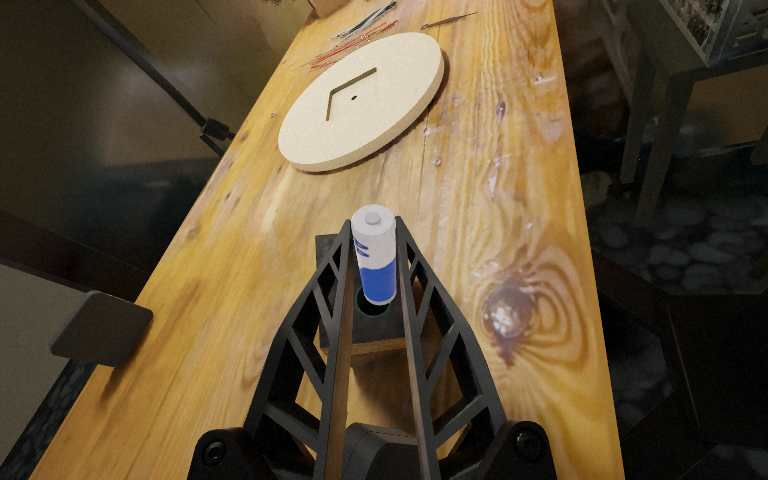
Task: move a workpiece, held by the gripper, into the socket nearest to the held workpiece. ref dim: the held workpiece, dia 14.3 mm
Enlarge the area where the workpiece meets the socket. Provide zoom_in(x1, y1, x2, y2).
zoom_in(320, 210, 440, 330)
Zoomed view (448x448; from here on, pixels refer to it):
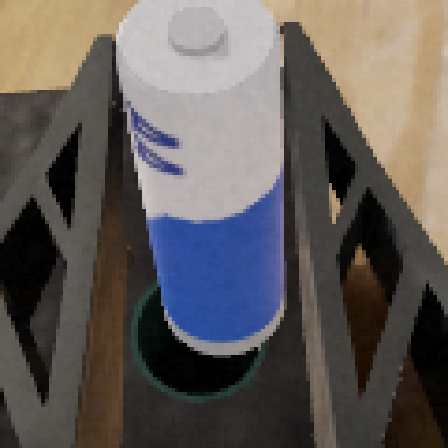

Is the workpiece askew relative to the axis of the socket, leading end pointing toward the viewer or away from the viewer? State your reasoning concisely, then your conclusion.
If it were straight, the workpiece would be seen about 18° from end-on
It's seen about 28° from end-on
Its back end leans 28 - 18 = 10° away from the viewer, so its leading end points toward the viewer
Final answer: Toward

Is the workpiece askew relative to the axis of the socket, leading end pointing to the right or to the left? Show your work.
Leading end at (224, 303)
30 mm back along its center line: (209, 160)
If it were straight, that would be at (237, 207)
The difference has a component of 32.9 px to the left
At about 10.22 px/mm, that's 32.9 / 10.22 = 3.2 mm
Its back end leans asin(3.2 / 30) = 6° that way, so its leading end points to the right
Final answer: Right
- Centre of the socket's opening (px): (199, 332)
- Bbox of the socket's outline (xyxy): [137, 273, 261, 394]
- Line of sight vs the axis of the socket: 17°
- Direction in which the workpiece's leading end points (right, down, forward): [0.04, 0.60, 0.80]
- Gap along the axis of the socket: 12.2 mm
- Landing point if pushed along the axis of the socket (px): (220, 333)
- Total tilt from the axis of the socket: 11°
